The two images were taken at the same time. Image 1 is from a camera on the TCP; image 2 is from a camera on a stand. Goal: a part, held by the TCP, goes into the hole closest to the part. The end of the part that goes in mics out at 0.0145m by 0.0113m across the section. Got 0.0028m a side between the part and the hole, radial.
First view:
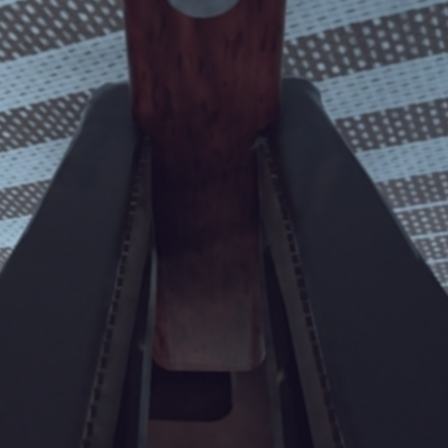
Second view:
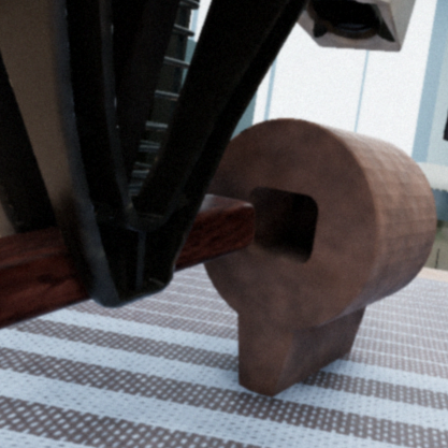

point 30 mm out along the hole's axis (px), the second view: [194, 231]
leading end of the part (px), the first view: [207, 339]
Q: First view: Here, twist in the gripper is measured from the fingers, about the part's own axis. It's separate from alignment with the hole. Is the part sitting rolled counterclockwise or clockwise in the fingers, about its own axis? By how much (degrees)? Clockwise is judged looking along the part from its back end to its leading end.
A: 0°
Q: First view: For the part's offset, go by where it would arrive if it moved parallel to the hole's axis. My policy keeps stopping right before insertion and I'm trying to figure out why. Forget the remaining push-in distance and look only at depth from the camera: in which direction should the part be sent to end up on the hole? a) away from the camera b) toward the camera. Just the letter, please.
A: a
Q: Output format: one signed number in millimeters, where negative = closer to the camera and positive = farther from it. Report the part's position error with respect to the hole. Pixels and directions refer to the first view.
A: -0.9
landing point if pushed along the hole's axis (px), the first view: [207, 365]
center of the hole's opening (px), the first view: [164, 361]
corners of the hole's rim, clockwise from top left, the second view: [250, 183], [320, 197], [309, 268], [240, 249]
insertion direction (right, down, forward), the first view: [0.09, 0.54, 0.84]
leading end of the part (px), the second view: [232, 219]
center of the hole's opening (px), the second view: [279, 224]
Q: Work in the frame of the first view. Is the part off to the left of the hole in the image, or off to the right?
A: It's off to the right.
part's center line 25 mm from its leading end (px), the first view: [206, 228]
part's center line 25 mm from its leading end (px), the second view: [149, 242]
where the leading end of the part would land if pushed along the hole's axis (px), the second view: [258, 218]
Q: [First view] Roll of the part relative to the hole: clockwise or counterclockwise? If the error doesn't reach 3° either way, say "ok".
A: ok
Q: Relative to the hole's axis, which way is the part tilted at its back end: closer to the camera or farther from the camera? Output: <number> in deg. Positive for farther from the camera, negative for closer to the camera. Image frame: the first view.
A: 8
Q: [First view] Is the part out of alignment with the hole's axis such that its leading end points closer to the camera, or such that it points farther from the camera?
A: closer
